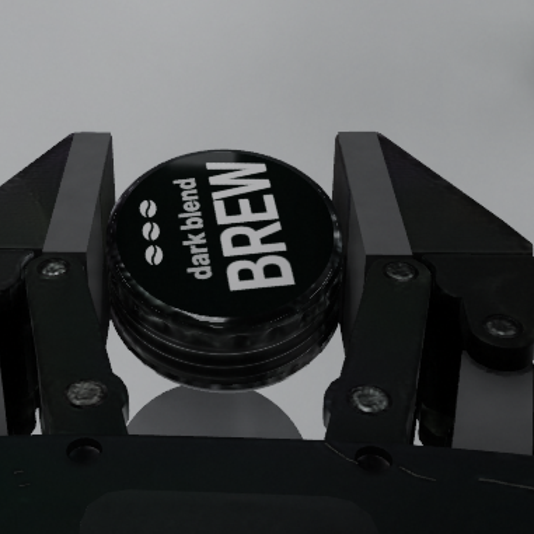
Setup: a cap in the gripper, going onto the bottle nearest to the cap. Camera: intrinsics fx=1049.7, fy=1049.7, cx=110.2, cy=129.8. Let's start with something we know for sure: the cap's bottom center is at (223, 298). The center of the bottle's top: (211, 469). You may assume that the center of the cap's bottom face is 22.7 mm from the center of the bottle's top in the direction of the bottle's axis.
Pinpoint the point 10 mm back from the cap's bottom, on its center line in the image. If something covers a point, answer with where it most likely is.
(223, 260)
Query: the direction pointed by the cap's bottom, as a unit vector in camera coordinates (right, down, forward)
[0.08, 0.72, 0.69]
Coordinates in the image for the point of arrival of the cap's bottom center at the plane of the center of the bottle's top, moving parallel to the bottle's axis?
(226, 367)
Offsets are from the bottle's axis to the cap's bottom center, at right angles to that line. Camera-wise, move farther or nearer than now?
Nearer
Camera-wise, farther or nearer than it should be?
Farther
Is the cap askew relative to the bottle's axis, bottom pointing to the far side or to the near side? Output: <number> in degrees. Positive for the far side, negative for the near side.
-4
